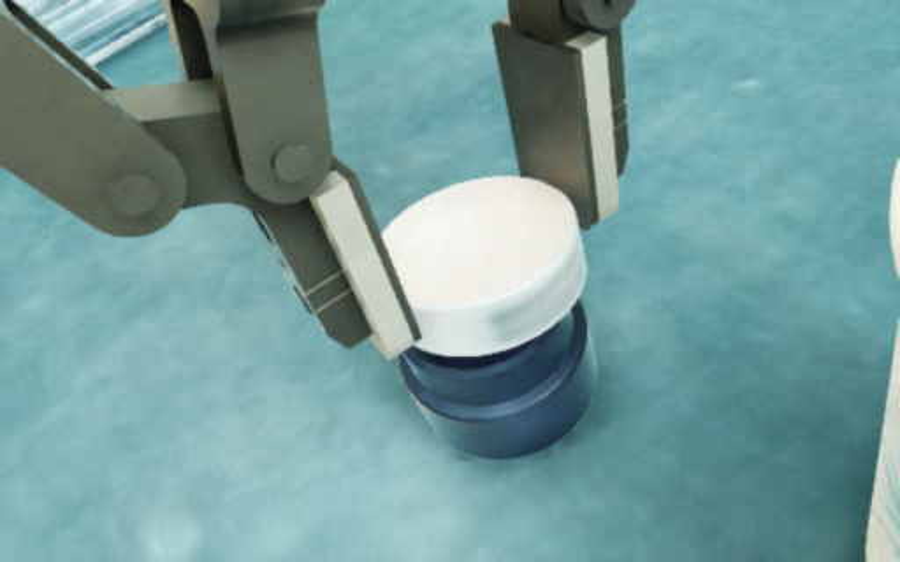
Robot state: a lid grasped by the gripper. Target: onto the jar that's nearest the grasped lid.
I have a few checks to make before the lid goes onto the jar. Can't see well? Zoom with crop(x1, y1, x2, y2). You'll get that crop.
crop(210, 140, 610, 540)
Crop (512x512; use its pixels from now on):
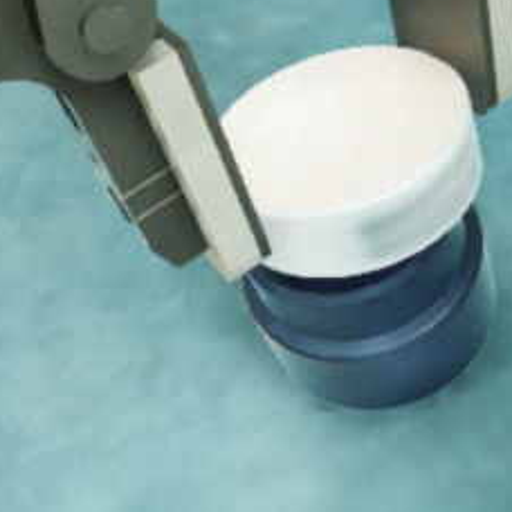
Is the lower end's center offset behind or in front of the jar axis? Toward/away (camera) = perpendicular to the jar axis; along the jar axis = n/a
Behind
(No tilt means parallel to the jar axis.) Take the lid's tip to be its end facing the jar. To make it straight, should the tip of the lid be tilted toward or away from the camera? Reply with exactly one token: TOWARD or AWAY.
AWAY
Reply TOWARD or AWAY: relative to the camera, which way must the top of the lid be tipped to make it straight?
TOWARD
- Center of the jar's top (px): [340, 207]
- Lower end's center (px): [352, 182]
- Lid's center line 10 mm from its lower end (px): [336, 132]
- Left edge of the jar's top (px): [234, 249]
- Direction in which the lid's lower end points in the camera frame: [0.27, 0.74, 0.61]
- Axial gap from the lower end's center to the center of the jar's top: 4 mm
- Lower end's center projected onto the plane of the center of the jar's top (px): [358, 196]
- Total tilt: 10 deg
